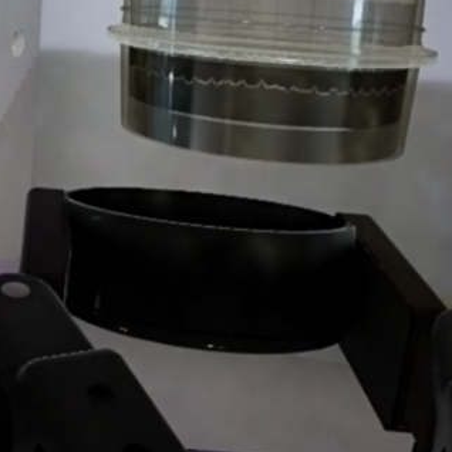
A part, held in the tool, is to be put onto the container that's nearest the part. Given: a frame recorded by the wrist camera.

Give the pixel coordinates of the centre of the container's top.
(257,133)

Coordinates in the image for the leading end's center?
(202,206)

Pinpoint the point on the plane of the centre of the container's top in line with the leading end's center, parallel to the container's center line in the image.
(209,123)

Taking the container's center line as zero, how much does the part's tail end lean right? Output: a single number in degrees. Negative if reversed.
0

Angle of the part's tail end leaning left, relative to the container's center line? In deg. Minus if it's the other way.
0

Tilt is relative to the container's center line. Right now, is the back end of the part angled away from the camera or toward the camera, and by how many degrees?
Toward the camera, 8 degrees

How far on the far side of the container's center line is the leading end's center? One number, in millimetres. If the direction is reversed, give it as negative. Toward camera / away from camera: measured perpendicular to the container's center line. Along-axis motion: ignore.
6.2

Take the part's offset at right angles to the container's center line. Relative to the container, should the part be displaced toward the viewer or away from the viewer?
Toward the viewer
